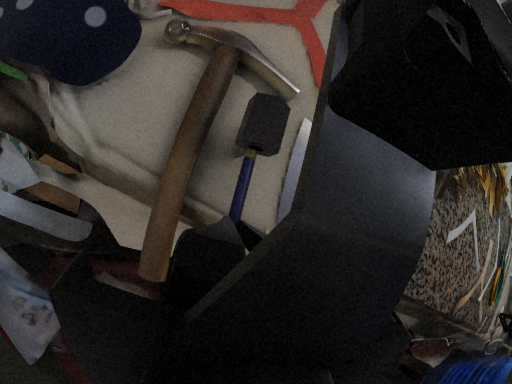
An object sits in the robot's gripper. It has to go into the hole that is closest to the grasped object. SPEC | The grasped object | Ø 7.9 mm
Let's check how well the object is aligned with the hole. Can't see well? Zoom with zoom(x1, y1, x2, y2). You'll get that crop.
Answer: zoom(220, 100, 320, 200)
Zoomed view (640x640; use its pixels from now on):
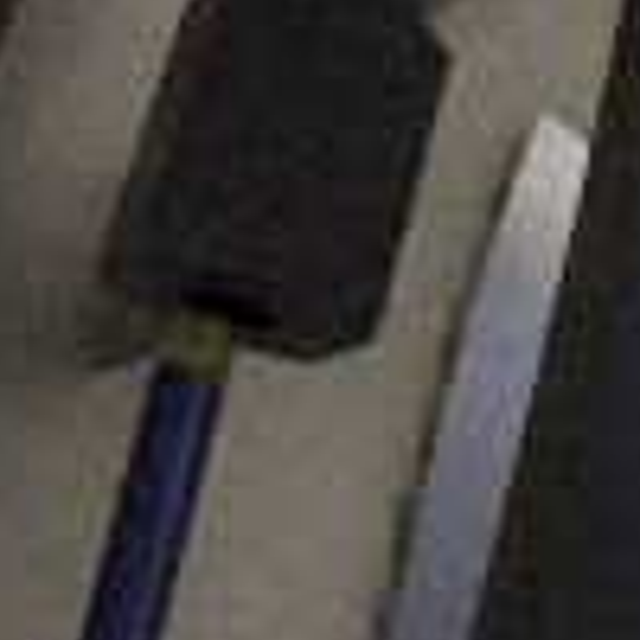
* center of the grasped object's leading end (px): (204,324)
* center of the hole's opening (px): (230,310)
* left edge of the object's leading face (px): (167,315)
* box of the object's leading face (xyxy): [168, 307, 240, 342]
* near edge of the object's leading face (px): (208,309)
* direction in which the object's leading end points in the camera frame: [0.23, -0.94, 0.25]
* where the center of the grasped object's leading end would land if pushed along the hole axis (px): (208,311)
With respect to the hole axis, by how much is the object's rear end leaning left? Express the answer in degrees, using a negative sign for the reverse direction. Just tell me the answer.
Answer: -2
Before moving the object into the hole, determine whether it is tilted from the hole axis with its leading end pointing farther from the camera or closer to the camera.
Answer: farther
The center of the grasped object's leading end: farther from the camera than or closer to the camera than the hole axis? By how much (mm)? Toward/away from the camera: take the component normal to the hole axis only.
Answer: Unclear from this view: probably between 2.0 mm closer and 8.0 mm farther. I'd look again from closer, or from another side.
